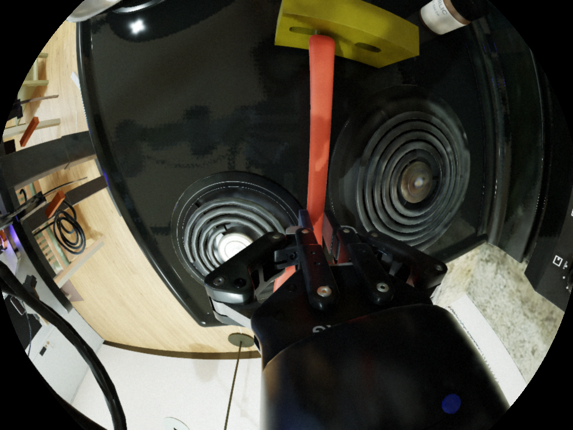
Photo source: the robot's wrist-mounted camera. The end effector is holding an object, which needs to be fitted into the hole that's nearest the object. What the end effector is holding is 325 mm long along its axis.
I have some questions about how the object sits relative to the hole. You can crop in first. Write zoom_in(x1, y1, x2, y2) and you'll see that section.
zoom_in(270, 0, 390, 120)
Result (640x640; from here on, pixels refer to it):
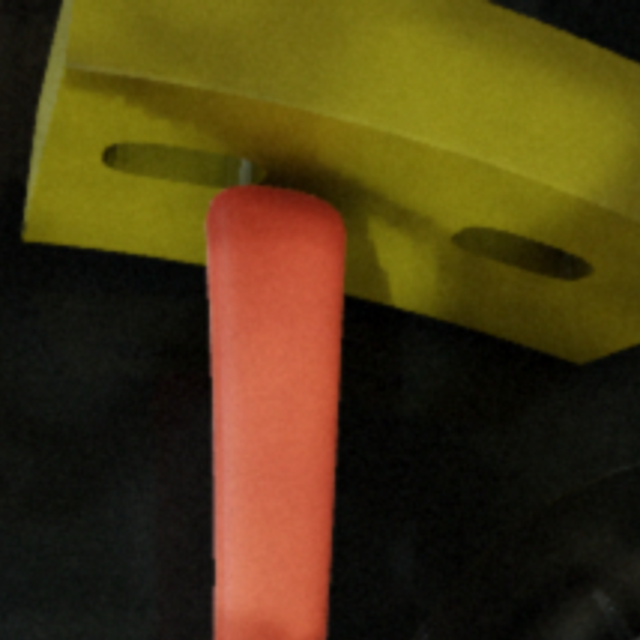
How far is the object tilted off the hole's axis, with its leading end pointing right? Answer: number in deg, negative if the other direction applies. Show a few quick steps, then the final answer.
Leading end at (275, 193)
50 mm back along its center line: (273, 501)
If it were straight, that would be at (248, 498)
The difference has a component of 25.4 px right
At about 7.21 px/mm, that's 25.4 / 7.21 = 3.5 mm
Its rear end leans asin(3.5 / 50) = 4° that way, so its leading end points left
Answer: -4
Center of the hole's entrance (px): (183, 165)
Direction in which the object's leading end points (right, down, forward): [0.02, -0.91, -0.40]
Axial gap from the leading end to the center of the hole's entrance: 3.8 mm
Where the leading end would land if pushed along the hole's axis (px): (277, 172)
